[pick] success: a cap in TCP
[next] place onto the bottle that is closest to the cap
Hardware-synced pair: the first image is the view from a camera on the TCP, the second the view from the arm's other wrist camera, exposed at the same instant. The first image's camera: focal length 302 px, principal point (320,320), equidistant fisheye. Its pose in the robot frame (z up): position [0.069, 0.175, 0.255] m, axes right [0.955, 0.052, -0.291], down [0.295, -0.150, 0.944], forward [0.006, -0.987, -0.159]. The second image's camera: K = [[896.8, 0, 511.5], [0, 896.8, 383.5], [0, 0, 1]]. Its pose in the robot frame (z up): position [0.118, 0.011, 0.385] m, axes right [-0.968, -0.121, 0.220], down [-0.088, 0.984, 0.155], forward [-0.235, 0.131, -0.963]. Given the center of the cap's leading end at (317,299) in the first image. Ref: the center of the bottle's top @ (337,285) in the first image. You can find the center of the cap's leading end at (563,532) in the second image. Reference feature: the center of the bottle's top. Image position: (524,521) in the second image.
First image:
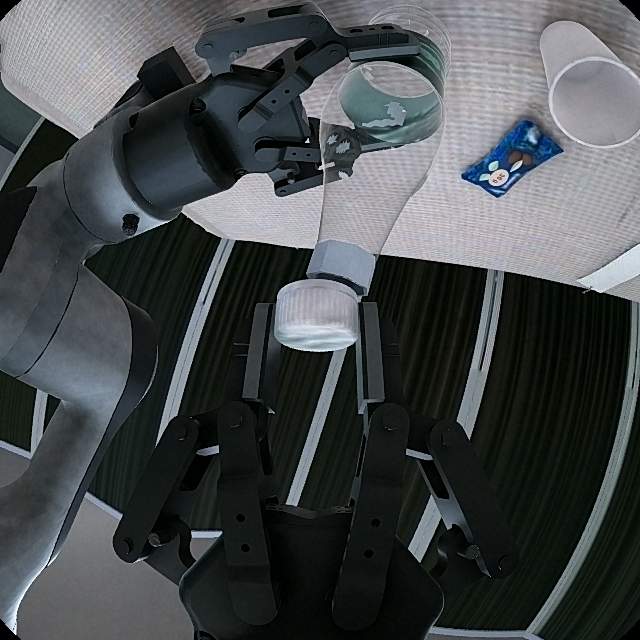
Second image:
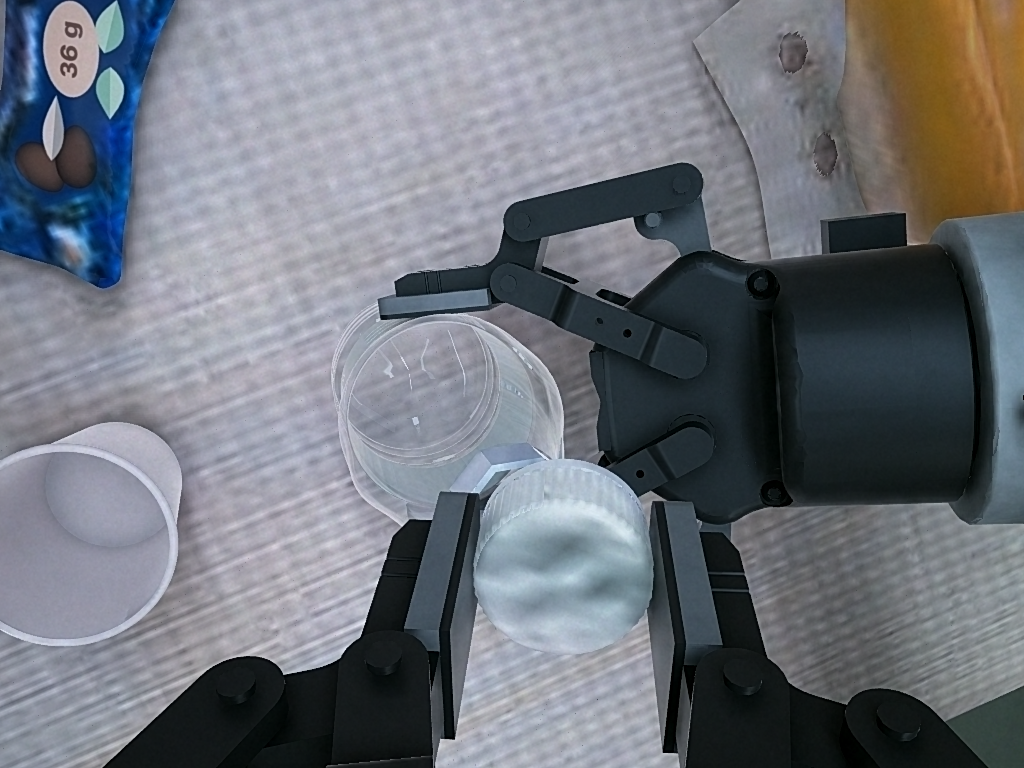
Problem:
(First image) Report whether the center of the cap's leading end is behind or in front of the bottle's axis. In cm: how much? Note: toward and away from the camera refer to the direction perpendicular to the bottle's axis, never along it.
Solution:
Behind, 0.06 cm
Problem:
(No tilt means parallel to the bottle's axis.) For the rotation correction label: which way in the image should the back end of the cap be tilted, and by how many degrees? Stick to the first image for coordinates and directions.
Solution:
Left, 14°
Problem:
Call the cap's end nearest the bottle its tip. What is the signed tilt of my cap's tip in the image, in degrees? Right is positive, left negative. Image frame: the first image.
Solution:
-14°
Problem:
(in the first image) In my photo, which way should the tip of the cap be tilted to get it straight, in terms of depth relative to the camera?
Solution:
Toward the camera
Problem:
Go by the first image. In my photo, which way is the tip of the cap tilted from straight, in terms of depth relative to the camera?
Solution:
Away from the camera
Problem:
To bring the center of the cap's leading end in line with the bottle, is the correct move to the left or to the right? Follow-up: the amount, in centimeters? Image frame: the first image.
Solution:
Right, 0.58 cm
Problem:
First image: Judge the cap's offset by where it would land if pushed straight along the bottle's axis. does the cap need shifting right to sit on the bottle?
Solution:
yes
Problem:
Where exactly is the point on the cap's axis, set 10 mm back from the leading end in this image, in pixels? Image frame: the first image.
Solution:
(316,322)
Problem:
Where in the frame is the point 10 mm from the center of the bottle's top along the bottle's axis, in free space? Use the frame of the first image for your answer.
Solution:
(329,308)
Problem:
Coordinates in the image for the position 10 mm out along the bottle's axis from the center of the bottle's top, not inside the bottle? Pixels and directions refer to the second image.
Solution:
(537,538)
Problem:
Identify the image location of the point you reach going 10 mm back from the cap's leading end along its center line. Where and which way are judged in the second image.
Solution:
(563,562)
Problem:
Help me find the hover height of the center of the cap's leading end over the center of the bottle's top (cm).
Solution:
0.78 cm
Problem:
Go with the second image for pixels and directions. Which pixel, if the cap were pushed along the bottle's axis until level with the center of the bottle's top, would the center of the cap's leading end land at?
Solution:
(553,520)
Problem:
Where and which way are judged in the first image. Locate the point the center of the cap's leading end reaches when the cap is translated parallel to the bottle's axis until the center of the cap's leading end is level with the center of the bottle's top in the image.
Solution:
(323,281)
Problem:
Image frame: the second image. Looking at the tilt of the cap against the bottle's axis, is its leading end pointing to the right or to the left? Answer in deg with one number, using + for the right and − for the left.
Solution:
16
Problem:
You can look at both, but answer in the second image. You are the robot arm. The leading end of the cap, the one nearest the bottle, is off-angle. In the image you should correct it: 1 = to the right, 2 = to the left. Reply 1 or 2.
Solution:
2
